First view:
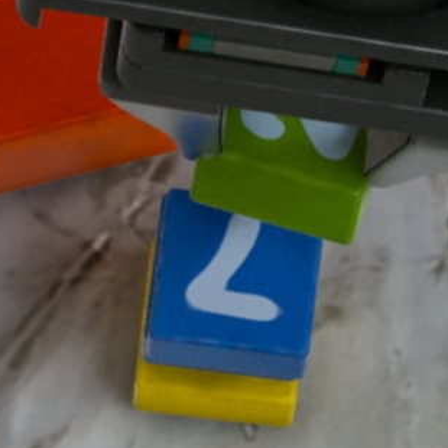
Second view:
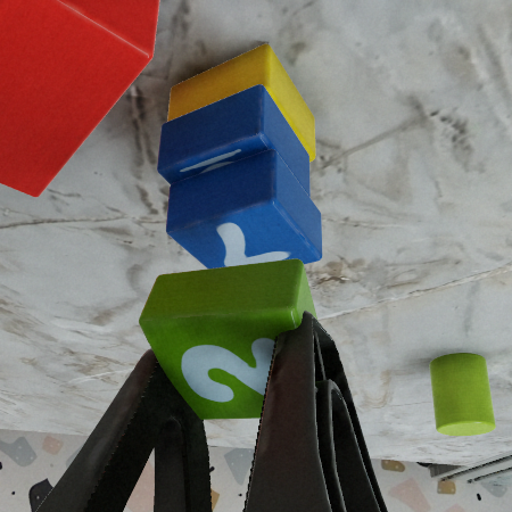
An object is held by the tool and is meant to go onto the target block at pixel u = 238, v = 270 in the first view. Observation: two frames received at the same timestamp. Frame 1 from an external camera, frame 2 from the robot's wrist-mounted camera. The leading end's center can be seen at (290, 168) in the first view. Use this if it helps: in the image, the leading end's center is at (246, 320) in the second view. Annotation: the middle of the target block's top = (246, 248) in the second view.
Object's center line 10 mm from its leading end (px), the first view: (298, 128)
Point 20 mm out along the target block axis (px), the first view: (243, 232)
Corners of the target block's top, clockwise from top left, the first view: (166, 185), (326, 203), (310, 356), (149, 337)
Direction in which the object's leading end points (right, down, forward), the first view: [-0.12, 0.66, 0.74]
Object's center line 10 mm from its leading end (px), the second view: (237, 356)
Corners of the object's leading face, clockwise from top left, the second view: (155, 272), (303, 254), (331, 365), (201, 372)
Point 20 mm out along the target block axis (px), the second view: (244, 326)
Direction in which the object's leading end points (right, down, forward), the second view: [0.21, -0.69, 0.69]
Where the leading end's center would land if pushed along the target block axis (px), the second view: (248, 217)
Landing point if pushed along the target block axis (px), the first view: (282, 216)
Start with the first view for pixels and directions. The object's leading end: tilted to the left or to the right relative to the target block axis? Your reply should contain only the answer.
Left
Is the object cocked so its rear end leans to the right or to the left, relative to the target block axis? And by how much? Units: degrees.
Right, 2 degrees
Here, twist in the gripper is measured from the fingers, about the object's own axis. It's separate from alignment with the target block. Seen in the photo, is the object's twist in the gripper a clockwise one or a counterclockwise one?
It's a clockwise twist.
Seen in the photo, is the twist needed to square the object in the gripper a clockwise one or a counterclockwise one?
It's a counterclockwise twist.
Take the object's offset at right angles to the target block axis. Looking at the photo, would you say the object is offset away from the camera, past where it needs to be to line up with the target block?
Yes
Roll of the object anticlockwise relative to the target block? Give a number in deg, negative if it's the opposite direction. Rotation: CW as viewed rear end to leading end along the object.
-11
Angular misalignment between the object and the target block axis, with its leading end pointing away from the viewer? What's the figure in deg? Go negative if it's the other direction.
-23
